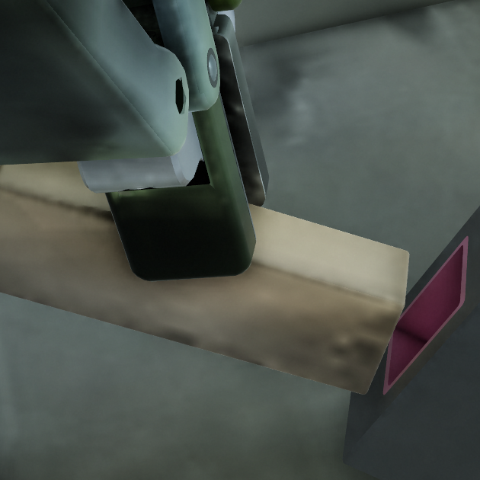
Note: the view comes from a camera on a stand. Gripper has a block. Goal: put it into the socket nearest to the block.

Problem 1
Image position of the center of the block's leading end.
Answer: [388, 324]
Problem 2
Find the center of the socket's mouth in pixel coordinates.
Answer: [425, 316]
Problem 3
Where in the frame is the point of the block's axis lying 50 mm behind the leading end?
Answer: [127, 251]
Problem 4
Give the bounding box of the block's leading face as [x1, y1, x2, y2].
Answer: [366, 249, 410, 397]
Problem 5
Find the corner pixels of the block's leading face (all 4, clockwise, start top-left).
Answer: [410, 249], [406, 304], [366, 397], [372, 341]
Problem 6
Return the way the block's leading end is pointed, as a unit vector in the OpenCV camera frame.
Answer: [0.96, 0.27, 0.10]
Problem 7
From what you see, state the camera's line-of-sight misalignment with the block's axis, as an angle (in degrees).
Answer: 81°
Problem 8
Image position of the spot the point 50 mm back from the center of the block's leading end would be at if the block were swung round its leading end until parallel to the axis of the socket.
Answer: [145, 208]
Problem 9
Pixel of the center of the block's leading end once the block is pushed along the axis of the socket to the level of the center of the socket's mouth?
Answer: [419, 338]
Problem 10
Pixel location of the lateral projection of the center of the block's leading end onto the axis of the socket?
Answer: [394, 301]
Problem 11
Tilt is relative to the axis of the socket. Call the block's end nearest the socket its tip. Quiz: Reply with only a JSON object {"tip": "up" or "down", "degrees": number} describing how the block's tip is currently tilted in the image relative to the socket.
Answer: {"tip": "up", "degrees": 10}
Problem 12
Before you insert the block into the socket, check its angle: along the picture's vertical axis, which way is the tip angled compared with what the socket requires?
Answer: Up
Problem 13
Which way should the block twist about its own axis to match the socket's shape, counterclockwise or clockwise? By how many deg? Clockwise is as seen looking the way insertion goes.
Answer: Clockwise, 1°
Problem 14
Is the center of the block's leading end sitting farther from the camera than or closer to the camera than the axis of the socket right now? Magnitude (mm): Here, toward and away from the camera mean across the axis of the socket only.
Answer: Closer, 3 mm
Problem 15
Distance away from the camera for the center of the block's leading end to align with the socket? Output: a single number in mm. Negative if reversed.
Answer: 3
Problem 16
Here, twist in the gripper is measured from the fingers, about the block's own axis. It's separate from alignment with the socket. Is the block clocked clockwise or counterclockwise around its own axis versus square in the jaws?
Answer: Counterclockwise
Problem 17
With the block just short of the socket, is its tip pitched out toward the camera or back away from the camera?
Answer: Out toward the camera
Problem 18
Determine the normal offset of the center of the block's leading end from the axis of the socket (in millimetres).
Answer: 5 mm
